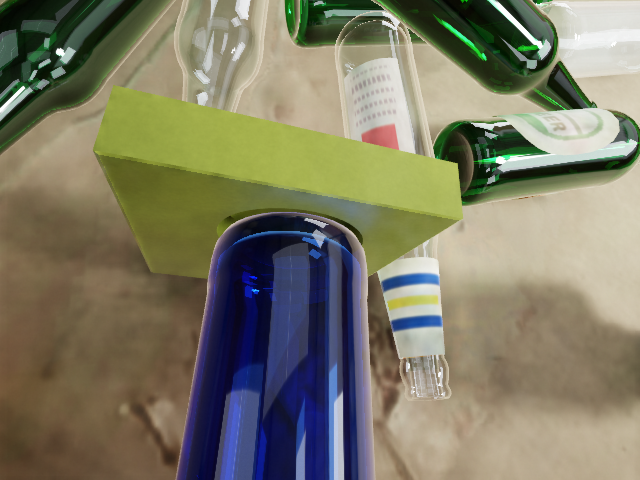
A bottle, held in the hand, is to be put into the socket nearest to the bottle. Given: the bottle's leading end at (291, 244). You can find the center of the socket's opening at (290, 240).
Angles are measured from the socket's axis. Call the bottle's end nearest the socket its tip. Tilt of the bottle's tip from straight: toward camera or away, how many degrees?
Away, 7°
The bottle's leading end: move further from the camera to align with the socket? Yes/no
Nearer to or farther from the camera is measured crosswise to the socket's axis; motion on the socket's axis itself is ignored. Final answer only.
yes
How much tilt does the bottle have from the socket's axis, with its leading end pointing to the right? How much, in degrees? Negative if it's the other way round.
-1
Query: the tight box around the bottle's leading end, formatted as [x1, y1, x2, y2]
[224, 208, 357, 270]
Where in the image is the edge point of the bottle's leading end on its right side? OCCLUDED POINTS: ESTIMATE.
(356, 248)
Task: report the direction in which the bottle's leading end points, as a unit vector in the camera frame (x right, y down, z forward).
[0.02, -0.88, 0.47]
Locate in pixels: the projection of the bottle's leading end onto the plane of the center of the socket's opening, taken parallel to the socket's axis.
(292, 233)
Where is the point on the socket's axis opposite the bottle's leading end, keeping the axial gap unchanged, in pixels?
(289, 250)
